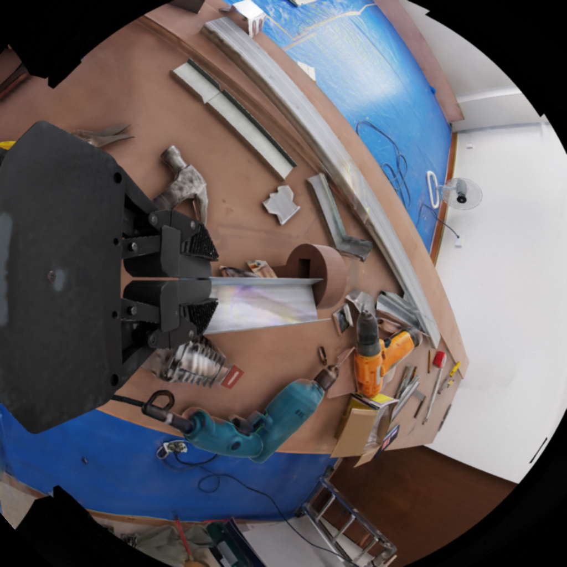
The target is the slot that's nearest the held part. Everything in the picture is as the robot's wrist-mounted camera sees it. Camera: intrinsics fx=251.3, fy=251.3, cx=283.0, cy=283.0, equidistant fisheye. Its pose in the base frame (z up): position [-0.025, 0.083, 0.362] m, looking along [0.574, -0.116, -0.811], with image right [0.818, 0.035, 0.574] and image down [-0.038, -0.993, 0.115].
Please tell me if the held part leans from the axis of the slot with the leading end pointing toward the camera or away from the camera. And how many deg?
0°
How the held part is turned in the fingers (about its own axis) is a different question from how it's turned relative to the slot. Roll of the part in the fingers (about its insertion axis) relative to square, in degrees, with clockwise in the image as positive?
-17°
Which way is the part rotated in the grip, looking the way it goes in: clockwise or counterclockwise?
counterclockwise
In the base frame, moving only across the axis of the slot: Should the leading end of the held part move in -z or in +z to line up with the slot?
-z
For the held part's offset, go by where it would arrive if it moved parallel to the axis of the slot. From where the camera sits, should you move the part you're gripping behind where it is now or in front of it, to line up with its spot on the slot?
Behind
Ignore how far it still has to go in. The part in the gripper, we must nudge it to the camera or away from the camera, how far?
Away from the camera, 31 mm.
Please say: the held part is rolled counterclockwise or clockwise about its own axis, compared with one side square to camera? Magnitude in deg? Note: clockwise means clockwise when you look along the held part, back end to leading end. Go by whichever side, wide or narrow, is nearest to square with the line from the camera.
11° counterclockwise
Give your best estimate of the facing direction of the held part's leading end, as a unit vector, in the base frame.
[1.00, -0.04, 0.00]
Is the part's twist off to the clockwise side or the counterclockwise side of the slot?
counterclockwise
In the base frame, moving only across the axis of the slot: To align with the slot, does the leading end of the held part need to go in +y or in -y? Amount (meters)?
0.022 m +y
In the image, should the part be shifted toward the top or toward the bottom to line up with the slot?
Toward the top
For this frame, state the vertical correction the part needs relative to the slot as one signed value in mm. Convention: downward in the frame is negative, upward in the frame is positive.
+27 mm
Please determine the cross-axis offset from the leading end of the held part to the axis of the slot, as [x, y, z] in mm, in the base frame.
[0.8, 22.3, -34.5]
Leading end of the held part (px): (320, 300)
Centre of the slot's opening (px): (303, 277)
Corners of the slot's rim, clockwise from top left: (298, 258), (310, 258), (307, 297), (296, 294)
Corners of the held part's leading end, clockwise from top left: (310, 284), (323, 278), (331, 318), (318, 322)
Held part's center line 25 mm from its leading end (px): (303, 301)
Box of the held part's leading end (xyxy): [310, 278, 331, 322]
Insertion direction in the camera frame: [0.82, 0.00, 0.58]
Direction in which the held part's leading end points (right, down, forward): [0.81, 0.00, 0.58]
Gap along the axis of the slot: 0.002 m
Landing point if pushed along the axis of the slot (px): (321, 300)
